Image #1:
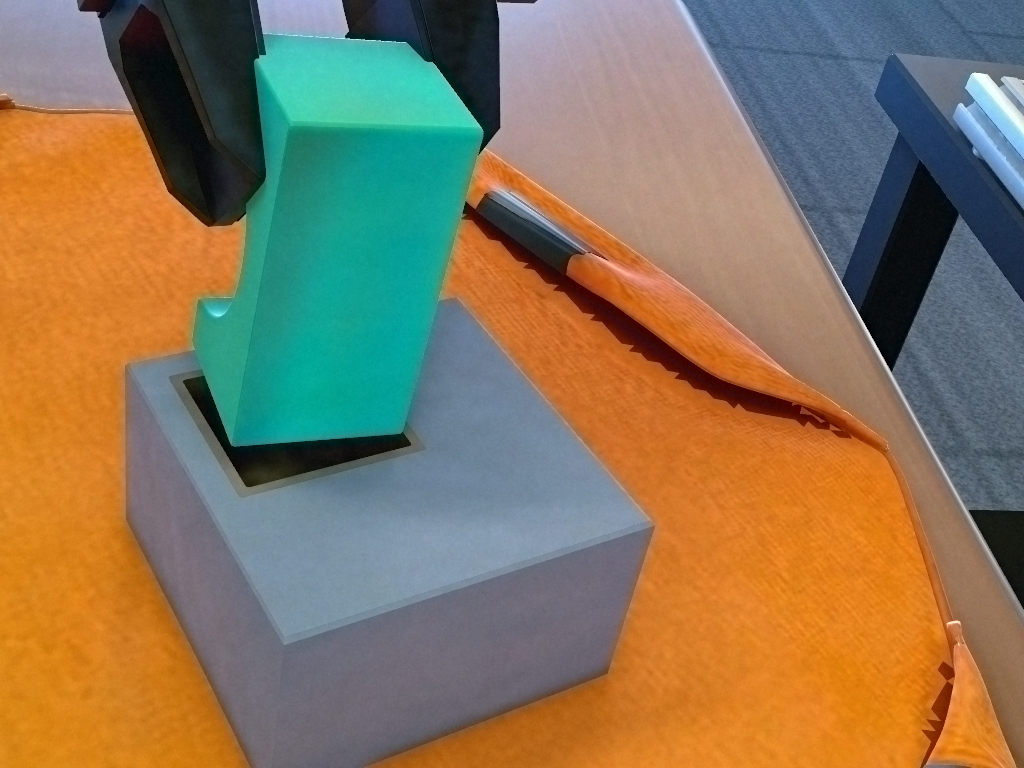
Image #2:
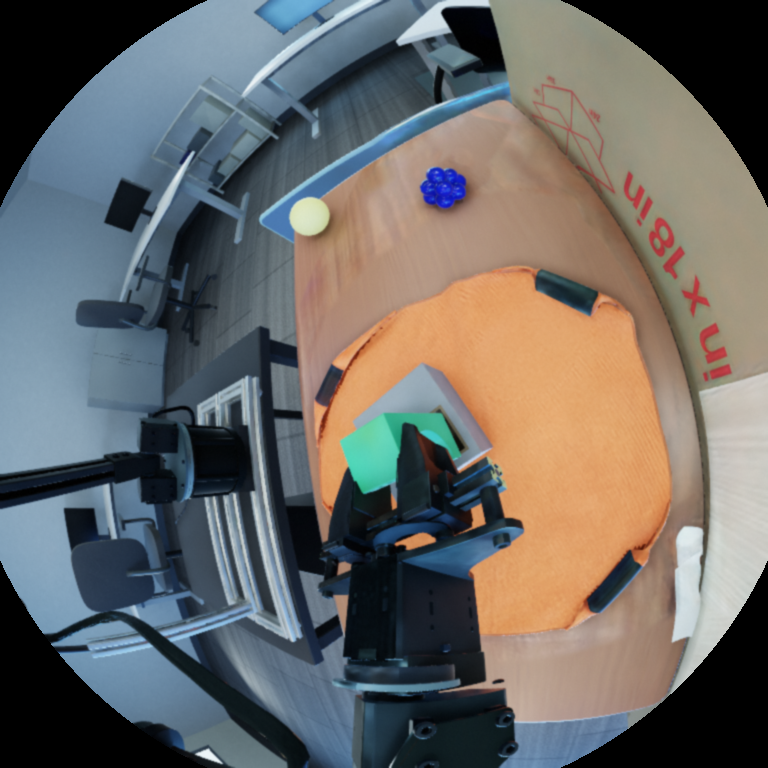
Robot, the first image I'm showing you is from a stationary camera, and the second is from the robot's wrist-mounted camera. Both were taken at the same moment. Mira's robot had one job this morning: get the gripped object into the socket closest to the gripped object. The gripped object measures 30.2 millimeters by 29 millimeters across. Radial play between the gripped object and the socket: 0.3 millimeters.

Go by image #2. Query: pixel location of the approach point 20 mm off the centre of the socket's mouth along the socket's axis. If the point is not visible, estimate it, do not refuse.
(420, 443)
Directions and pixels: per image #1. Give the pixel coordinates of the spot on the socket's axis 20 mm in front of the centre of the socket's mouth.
(305, 321)
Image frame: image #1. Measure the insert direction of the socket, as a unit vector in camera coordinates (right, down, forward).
[-0.17, 0.77, 0.61]
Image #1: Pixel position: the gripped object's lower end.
(295, 388)
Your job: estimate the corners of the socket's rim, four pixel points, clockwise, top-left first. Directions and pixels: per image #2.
(403, 435), (439, 408), (465, 447), (426, 473)
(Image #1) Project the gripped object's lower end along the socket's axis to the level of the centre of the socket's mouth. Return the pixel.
(293, 405)
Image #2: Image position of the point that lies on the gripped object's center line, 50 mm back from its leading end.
(383, 454)
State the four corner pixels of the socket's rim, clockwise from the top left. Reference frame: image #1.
(181, 380), (339, 346), (412, 445), (246, 488)
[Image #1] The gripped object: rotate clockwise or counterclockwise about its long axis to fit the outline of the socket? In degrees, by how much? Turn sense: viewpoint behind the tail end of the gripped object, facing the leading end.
counterclockwise, 8°
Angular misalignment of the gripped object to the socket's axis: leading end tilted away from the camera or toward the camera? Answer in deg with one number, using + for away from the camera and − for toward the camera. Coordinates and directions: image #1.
-1
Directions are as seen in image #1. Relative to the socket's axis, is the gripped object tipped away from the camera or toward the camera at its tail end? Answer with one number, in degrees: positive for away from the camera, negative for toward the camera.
1
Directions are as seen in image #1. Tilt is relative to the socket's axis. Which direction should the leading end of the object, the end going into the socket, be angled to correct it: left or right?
right
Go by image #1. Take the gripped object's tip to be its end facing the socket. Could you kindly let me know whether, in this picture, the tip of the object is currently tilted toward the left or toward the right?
The tip is tilted toward the left.
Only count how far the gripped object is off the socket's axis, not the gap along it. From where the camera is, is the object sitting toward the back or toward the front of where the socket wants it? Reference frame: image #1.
back
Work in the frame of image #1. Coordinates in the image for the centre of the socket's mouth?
(296, 412)
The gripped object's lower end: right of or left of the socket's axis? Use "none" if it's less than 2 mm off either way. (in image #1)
none
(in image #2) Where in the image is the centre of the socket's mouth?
(433, 441)
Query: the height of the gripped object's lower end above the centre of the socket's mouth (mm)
3.9 mm
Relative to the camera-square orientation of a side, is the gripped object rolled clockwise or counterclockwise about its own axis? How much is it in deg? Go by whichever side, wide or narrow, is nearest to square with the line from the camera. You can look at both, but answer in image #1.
counterclockwise, 24°
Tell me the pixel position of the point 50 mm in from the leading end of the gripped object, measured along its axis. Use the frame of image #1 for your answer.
(347, 137)
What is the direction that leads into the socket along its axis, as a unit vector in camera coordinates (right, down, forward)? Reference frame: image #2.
[0.52, 0.12, 0.84]
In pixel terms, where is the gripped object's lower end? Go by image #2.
(431, 445)
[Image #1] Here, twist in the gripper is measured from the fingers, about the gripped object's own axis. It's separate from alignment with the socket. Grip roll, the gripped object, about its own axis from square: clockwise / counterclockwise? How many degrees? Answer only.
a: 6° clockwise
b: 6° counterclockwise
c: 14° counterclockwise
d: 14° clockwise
a
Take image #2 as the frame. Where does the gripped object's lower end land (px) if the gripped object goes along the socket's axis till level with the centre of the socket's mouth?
(434, 444)
